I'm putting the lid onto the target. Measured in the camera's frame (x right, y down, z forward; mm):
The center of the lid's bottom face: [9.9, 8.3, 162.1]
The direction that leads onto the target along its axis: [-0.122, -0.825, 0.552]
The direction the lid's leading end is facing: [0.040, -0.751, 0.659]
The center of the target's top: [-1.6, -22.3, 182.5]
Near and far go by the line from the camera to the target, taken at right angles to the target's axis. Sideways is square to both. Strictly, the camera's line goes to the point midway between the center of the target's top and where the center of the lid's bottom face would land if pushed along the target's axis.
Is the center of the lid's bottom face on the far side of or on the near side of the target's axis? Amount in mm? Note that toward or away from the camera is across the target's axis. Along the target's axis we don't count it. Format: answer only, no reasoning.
far side, 1 mm
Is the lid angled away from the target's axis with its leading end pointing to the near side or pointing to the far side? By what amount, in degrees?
far side, 9 degrees
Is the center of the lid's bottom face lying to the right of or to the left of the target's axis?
right
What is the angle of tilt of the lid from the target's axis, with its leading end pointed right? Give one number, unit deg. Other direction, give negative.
8
